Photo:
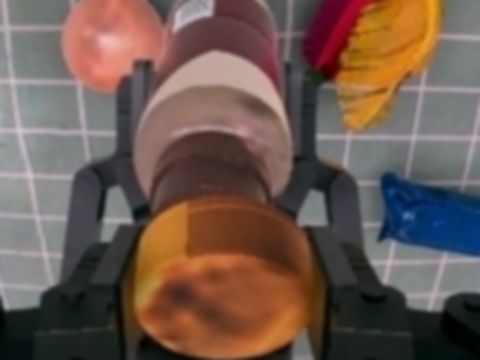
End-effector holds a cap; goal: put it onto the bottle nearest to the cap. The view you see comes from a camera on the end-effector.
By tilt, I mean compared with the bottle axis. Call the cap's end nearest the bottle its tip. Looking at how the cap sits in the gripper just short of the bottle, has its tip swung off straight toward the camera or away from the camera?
Its tip has swung 7° toward the camera.
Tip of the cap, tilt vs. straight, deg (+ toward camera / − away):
7°
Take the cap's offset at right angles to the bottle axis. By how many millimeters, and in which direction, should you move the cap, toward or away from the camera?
20 mm away from the camera
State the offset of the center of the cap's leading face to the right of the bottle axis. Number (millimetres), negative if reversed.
4
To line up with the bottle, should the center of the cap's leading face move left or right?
left
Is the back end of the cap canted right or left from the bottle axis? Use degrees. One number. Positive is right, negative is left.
1
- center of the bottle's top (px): (208,234)
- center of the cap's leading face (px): (224,257)
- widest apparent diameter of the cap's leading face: 171 px
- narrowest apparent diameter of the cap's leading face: 114 px
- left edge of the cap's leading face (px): (138,255)
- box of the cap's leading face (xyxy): [138, 195, 309, 309]
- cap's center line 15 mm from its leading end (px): (224,309)
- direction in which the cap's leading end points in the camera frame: [-0.01, -0.56, 0.83]
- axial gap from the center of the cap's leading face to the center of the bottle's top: 33 mm
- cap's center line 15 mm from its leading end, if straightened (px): (223,303)
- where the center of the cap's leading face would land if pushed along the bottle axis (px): (225,179)
